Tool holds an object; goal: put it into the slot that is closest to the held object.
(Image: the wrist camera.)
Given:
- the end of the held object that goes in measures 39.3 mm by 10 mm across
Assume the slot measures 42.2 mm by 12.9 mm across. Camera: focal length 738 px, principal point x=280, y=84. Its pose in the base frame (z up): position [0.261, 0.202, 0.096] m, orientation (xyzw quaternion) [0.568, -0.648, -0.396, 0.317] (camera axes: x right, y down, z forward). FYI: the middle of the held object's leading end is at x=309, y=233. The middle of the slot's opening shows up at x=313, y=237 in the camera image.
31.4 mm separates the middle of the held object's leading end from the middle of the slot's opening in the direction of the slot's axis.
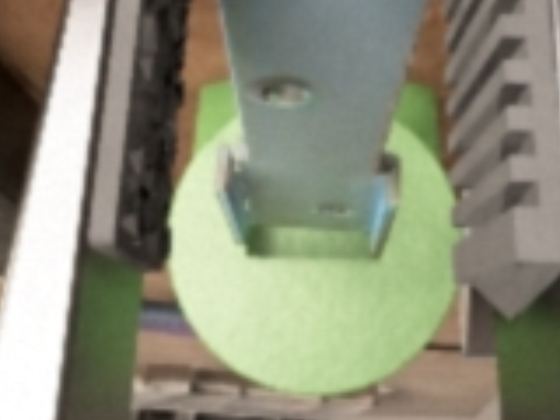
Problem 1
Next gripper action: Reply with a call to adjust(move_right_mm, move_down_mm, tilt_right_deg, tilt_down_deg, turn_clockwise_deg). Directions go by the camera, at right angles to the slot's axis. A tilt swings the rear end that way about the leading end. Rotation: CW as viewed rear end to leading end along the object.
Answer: adjust(0.6, 0.1, -1, 11, -3)
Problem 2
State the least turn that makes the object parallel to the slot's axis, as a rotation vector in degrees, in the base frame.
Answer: [-1, -11, 1]
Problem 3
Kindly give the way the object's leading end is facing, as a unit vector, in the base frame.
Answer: [-0.99, 0.12, -0.09]
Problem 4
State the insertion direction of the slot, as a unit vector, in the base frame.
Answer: [-0.96, 0.10, -0.27]
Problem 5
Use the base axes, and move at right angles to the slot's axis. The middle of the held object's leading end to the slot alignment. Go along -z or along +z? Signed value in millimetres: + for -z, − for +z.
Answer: -0.1
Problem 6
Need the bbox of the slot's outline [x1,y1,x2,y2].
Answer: [245, 215, 381, 259]
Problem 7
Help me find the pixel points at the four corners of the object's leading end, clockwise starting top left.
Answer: x=240, y=210, x=382, y=220, x=381, y=257, x=236, y=246
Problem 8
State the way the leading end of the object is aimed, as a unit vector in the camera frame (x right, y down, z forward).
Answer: [0.03, 0.41, 0.91]
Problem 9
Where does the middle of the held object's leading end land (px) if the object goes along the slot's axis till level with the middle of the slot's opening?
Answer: x=311, y=237
